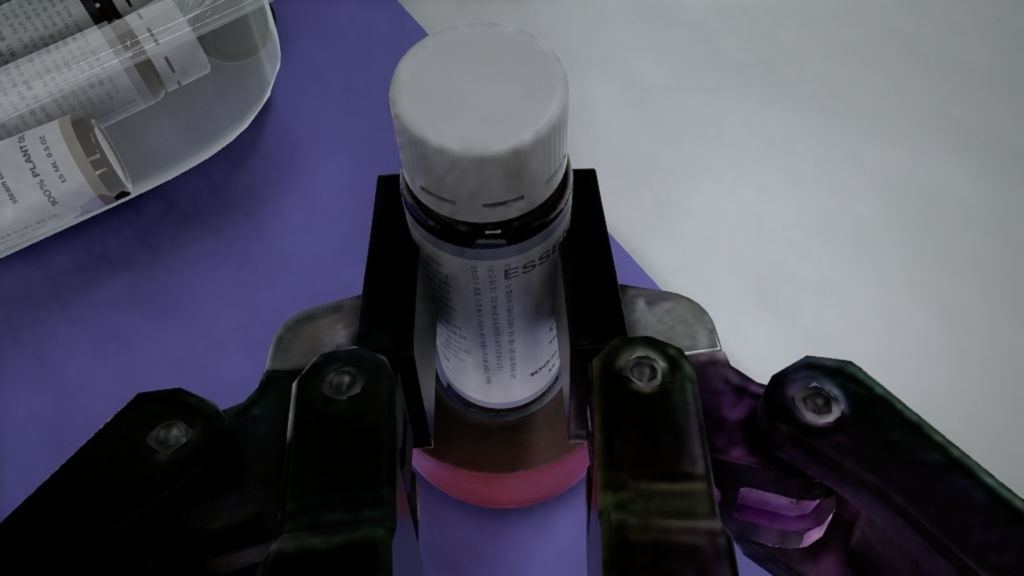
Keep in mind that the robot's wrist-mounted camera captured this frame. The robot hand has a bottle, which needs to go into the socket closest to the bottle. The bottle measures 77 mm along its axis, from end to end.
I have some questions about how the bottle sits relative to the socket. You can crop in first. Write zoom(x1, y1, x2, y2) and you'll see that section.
zoom(290, 0, 840, 550)
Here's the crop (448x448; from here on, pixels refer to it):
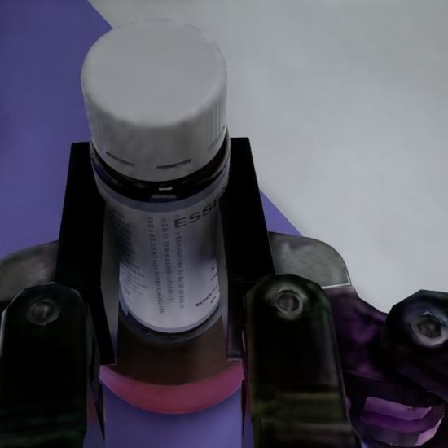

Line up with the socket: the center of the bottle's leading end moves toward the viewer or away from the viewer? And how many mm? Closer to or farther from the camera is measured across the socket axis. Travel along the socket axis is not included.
3 mm away

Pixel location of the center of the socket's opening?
(171, 285)

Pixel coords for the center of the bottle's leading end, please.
(172, 293)

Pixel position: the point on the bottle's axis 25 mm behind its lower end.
(168, 243)

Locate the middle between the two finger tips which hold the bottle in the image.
(164, 179)

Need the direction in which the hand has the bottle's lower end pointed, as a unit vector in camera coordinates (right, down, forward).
[0.02, 0.50, 0.87]

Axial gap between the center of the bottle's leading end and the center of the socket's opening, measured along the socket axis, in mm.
1 mm

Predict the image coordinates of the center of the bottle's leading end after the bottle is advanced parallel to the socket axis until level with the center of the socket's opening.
(172, 296)

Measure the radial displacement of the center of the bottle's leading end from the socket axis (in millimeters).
3
